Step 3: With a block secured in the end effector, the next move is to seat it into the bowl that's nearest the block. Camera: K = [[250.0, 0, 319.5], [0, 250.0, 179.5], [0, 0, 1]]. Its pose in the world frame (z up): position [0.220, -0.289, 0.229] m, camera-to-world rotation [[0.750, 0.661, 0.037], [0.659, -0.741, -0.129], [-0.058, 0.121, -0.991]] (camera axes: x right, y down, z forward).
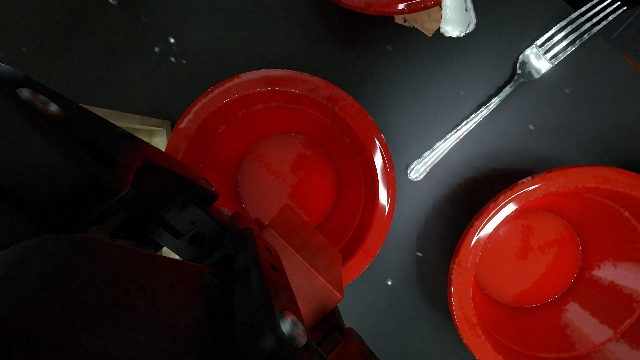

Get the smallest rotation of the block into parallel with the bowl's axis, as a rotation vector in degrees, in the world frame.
[0, 0, 0]

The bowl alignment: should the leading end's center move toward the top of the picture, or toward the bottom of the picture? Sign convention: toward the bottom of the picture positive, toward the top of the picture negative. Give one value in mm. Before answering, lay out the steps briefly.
Leading end at x=289, y=253, bowl at x=274, y=194
Gap along the axis ≈ 31.0 mm
Pushed straight in, it lands at x=297, y=235
Its miss has a component of 41.4 px toward the bottom of the picture
Scale that way ≈ 1.33 px/mm
Offset = 41.4 / 1.33 = 31.1 mm
Final answer: -31.1

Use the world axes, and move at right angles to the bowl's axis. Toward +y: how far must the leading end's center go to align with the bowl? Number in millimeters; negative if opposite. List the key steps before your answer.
Move to the right ≈ -16.5 mm, along [0.75, 0.66, 0.00]
Move toward the bottom of the picture ≈ -31.3 mm, along [0.66, -0.75, 0.00]
y: -16.5 × 0.66 + -31.3 × -0.75 = 12.6 mm
Final answer: 12.6

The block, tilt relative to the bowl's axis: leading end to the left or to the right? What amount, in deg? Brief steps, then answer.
Leading end at x=289, y=253
10 mm back along its center line: x=286, y=260
If it were straight, that would be at x=286, y=260
The difference has a component of 0.0 px to the left
At about 1.71 px/mm, that's 0.0 / 1.71 = 0.0 mm
Its back end leans asin(0.0 / 10) = 0° that way
Final answer: 0 degrees

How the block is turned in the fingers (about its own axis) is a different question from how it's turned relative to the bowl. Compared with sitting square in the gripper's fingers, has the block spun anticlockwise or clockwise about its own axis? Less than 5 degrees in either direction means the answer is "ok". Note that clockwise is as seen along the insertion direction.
ok

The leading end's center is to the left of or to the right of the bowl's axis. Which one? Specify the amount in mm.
16.5 mm right

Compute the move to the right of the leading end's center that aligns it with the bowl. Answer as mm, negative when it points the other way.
-16.5

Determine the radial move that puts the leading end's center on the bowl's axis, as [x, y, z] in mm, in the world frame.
[-33.0, 12.6, 0.0]
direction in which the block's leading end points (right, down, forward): [0.06, -0.12, 0.99]
